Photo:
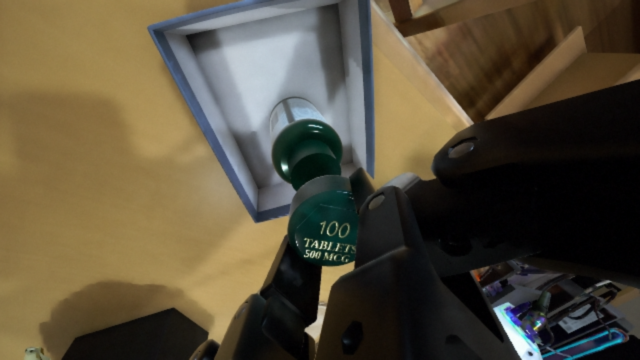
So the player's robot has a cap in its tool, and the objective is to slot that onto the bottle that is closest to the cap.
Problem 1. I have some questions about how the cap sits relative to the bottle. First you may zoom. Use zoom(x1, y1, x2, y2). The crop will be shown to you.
zoom(250, 90, 390, 230)
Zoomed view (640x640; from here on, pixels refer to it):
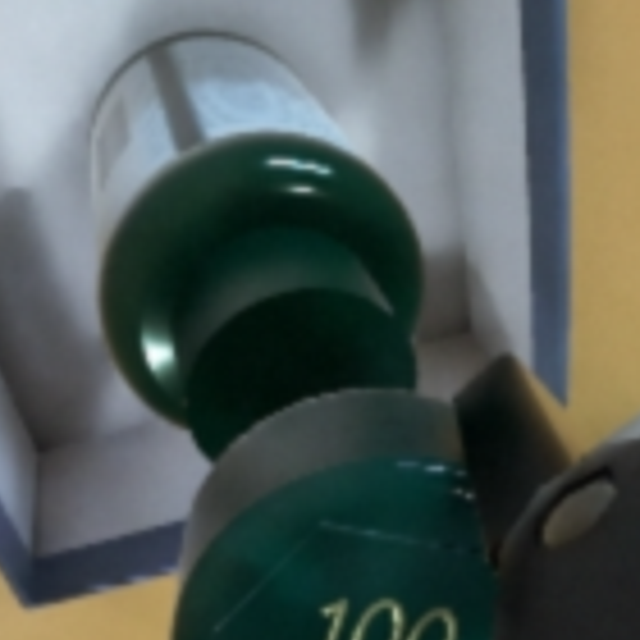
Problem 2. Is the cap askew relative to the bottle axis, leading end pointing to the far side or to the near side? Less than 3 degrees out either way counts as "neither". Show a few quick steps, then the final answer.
If it were straight, the cap would be seen about 45° from end-on
It's seen about 34° from end-on
Its back end leans 45 - 34 = 11° to the near side, so its leading end points to the far side
Answer: far side
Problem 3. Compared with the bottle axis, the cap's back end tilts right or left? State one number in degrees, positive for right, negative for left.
-5
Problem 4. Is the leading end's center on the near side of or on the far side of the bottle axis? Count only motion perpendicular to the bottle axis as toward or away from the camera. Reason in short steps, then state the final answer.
Leading end at (364, 552), bottle at (304, 396)
Gap along the axis ≈ 26.2 mm
Pushed straight on, it lands at (312, 419)
Its miss has a component of 25.1 px to the far side
Scale that way ≈ 6.18 px/mm
Offset = 25.1 / 6.18 = 4.1 mm
Answer: far side
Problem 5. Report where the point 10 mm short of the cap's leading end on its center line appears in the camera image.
(377, 608)
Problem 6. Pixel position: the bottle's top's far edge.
(337, 481)
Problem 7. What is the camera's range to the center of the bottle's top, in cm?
11.8 cm
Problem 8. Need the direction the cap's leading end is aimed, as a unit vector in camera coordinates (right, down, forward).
[-0.08, -0.41, 0.91]
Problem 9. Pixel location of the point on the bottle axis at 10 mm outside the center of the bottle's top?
(321, 440)
